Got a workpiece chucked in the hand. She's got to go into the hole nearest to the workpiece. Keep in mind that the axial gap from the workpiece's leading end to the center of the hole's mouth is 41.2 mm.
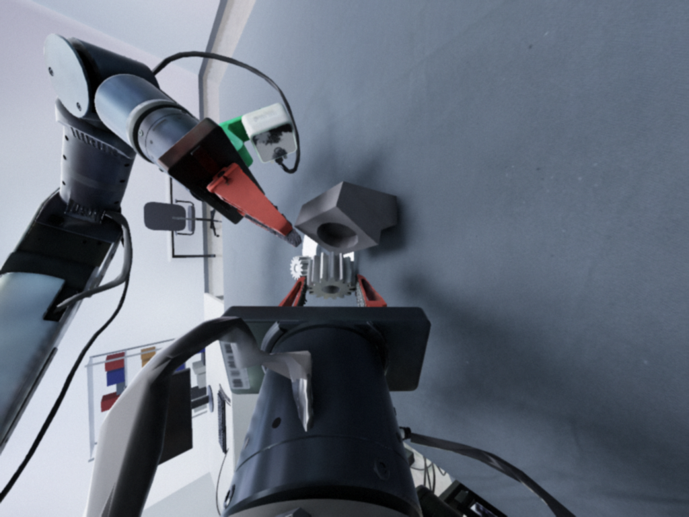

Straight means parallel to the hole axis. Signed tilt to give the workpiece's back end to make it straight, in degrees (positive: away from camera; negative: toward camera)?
+6°

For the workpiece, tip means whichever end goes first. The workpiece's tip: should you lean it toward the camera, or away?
toward

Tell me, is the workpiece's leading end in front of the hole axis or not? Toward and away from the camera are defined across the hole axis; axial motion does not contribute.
yes

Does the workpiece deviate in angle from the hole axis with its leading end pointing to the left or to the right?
left

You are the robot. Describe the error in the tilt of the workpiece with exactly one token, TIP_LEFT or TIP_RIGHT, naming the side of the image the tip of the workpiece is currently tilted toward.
TIP_LEFT

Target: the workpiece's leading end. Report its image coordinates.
(331, 264)

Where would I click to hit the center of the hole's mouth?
(337, 236)

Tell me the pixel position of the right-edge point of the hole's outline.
(357, 241)

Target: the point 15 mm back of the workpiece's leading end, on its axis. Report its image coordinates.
(331, 279)

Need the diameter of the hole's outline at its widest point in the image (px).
42

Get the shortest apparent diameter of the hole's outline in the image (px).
24

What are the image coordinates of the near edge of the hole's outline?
(340, 223)

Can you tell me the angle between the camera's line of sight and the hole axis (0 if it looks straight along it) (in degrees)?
56

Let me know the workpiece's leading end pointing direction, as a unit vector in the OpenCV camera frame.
[-0.02, -0.83, 0.55]

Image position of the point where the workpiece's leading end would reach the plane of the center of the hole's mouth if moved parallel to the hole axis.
(340, 229)
